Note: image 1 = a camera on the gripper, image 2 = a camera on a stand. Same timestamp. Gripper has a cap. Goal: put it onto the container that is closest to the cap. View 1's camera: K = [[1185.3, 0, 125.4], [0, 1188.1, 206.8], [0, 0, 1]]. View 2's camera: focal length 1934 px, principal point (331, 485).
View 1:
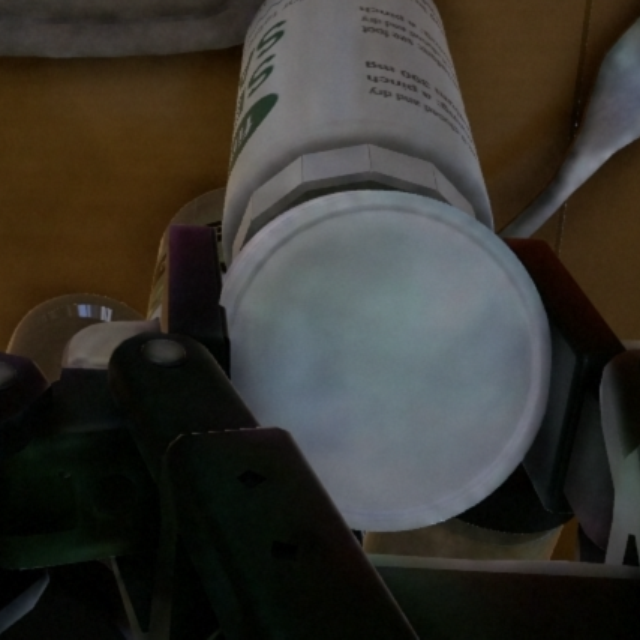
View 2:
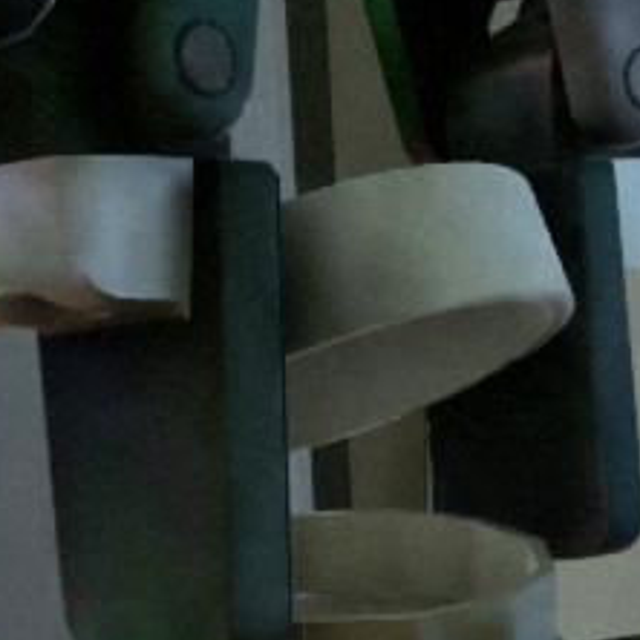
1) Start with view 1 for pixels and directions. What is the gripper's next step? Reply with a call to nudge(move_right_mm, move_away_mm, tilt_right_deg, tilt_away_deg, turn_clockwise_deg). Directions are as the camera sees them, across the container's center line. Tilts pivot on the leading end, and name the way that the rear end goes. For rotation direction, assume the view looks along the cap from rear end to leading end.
nudge(-0.1, -0.2, -9, 28, 0)
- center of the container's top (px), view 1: (358, 282)
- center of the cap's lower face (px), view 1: (365, 348)
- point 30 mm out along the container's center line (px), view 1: (371, 419)
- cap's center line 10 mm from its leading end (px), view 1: (379, 359)
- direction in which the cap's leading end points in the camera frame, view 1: [0.03, -0.02, 1.00]
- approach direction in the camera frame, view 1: [0.12, -0.50, 0.86]
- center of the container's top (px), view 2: (354, 559)
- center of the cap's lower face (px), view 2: (351, 390)
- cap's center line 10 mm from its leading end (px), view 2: (314, 286)
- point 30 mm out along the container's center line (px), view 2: (344, 225)
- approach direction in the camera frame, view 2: [0.03, 0.97, 0.24]
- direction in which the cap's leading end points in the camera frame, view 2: [0.33, 0.93, -0.17]
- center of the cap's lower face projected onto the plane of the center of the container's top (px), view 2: (356, 559)
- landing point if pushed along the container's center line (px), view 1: (359, 283)
